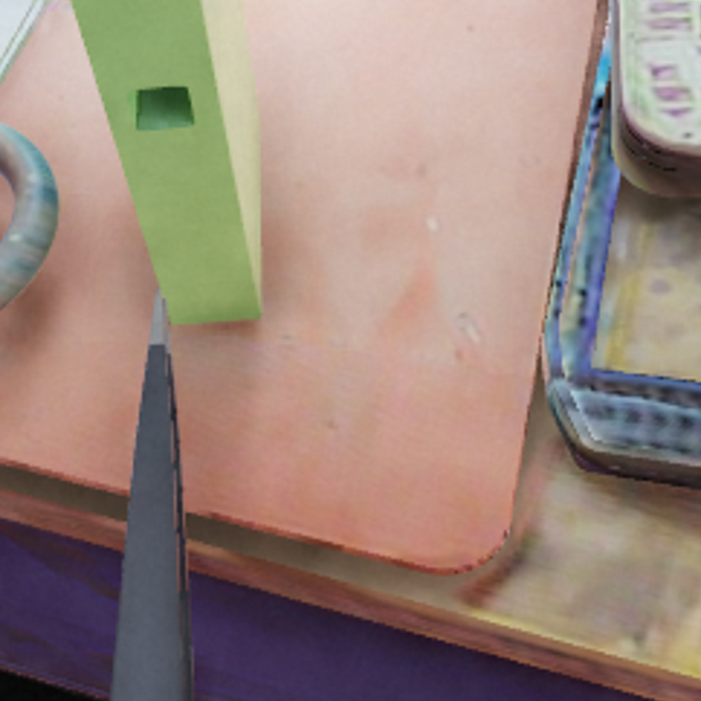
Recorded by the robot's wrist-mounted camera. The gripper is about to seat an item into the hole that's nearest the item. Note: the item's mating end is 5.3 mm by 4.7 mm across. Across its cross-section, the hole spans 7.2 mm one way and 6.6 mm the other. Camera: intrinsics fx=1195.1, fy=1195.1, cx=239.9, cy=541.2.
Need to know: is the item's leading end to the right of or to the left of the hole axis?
Right
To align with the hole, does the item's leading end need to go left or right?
Left
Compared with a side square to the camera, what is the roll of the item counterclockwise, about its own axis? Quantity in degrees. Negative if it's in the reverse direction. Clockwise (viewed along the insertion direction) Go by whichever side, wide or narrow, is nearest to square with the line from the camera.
17.9
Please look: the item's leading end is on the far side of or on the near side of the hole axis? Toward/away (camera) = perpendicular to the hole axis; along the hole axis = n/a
Far side
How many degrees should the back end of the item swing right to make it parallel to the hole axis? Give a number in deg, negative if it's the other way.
-0.2
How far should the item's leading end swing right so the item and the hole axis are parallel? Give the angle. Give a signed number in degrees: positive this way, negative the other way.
0.2
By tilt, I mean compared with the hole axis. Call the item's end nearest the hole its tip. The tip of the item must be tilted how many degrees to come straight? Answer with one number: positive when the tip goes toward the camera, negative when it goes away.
-5.0°
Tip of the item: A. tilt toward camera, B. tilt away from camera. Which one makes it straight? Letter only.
B
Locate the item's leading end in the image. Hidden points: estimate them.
(161, 294)
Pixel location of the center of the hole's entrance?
(161, 108)
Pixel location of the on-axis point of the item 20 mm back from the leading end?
(157, 462)
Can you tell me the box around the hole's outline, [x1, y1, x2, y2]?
[124, 84, 196, 131]
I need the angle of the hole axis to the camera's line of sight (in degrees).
46.2
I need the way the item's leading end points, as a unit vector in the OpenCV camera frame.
[0.00, -0.95, 0.33]
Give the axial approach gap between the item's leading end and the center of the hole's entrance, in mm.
24.5
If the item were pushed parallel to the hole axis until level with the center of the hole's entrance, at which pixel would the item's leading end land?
(166, 123)
